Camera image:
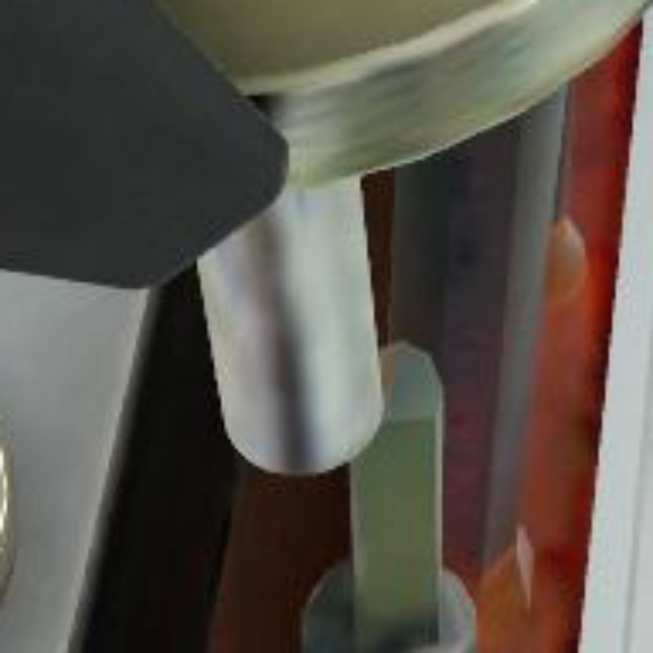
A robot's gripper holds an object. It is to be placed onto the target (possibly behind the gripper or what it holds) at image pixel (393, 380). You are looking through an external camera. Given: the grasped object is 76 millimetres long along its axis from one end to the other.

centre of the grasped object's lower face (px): (303, 408)
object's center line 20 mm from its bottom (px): (282, 252)
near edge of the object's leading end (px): (300, 475)
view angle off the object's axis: 35 degrees
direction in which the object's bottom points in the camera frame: [0.01, 0.67, 0.74]
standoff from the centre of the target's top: 0.0083 m
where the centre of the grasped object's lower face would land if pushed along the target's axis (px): (302, 467)
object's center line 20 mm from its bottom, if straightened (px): (306, 253)

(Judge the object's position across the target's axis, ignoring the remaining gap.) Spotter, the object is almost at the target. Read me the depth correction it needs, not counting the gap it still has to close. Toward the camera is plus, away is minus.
-8.6 mm
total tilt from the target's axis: 5 degrees
